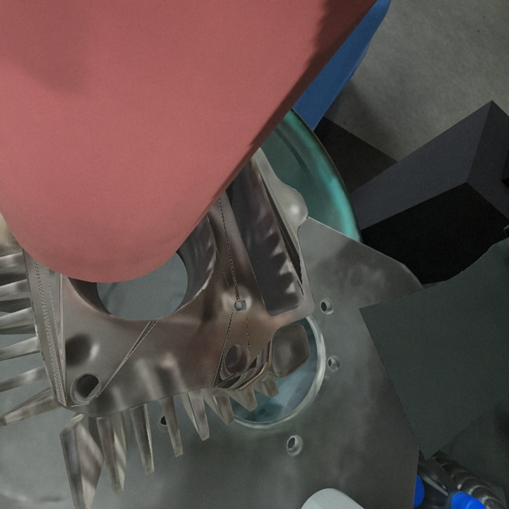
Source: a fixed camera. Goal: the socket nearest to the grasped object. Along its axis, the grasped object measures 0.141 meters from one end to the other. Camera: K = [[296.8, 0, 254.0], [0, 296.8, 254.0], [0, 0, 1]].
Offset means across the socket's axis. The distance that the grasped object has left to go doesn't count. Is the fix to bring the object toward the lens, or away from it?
Toward the lens, 10 mm.
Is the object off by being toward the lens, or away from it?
Away from the lens, 10 mm.
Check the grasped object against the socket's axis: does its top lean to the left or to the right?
Right
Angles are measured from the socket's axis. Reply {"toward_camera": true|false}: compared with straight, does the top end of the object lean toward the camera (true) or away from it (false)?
{"toward_camera": false}
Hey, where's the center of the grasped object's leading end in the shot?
(107, 203)
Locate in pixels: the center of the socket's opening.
(145, 248)
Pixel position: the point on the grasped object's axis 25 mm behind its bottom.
(116, 149)
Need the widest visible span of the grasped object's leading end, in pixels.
186
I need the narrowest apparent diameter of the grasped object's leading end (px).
145
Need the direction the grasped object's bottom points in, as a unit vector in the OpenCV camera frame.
[-0.48, 0.33, 0.81]
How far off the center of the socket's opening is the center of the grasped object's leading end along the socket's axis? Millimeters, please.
Can't tell exactly when looking along the axis: probably 13 to 25 mm. A side view would help.
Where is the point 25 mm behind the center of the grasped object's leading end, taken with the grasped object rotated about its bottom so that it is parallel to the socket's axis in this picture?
(95, 157)
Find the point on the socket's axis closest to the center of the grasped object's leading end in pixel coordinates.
(146, 233)
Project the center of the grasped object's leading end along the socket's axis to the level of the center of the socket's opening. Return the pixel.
(113, 223)
